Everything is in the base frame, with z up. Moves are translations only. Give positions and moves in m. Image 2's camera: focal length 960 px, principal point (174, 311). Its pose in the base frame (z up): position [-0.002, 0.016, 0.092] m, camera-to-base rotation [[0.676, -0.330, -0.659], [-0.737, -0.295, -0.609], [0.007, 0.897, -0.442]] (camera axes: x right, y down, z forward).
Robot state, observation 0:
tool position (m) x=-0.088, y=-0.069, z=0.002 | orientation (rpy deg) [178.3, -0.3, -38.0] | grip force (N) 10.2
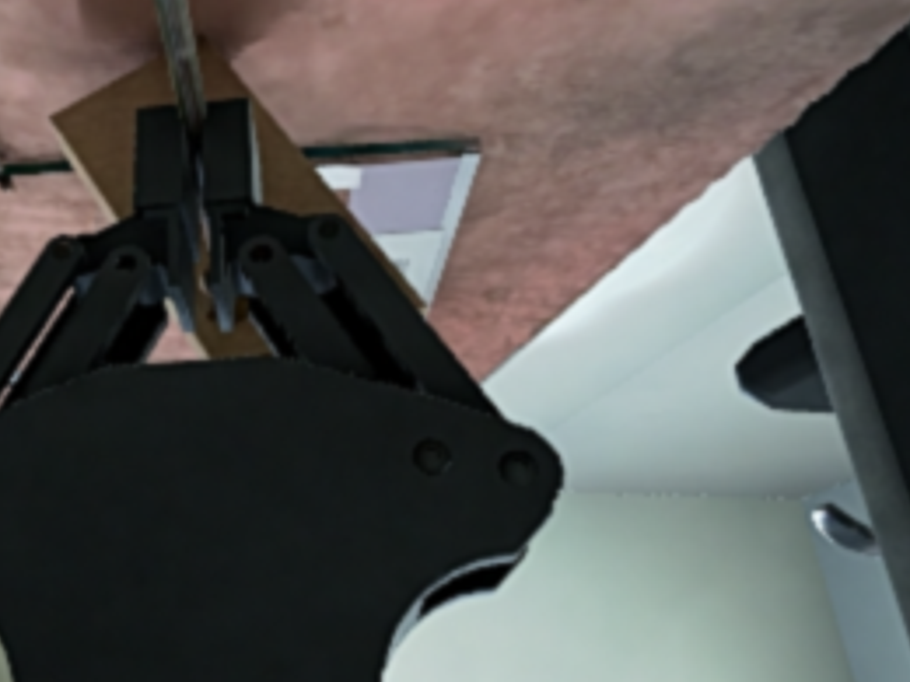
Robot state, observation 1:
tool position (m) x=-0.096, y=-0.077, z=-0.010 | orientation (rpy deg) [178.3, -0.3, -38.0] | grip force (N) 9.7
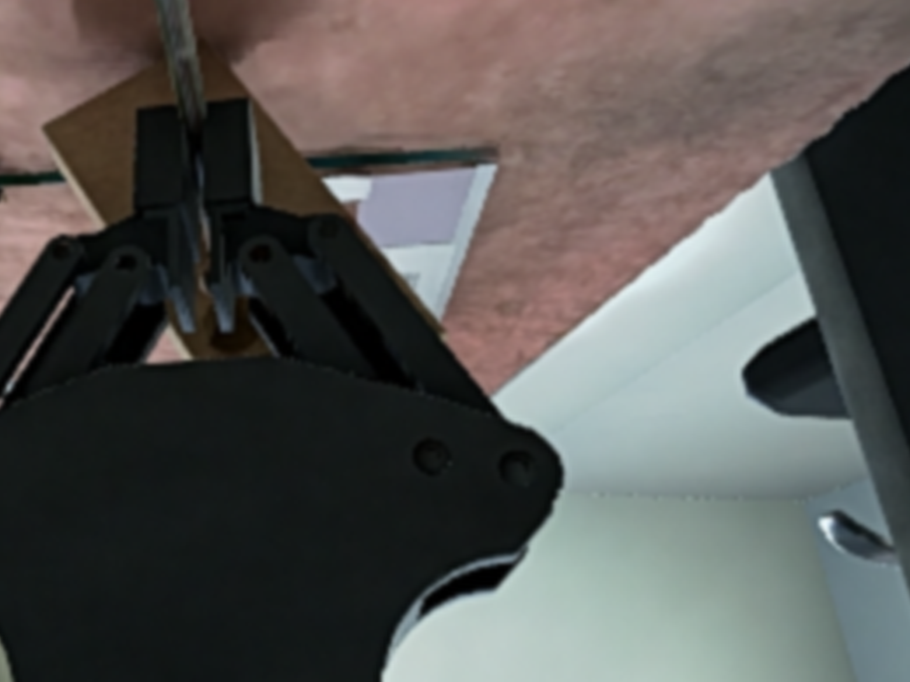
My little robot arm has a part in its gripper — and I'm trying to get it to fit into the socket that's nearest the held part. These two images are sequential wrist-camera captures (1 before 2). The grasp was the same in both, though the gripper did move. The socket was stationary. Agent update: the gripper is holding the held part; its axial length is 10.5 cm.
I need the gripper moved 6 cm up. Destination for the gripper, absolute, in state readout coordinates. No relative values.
x=-0.096, y=-0.077, z=0.050
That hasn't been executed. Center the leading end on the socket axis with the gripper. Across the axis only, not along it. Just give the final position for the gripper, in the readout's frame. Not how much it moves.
x=-0.096, y=-0.077, z=-0.007
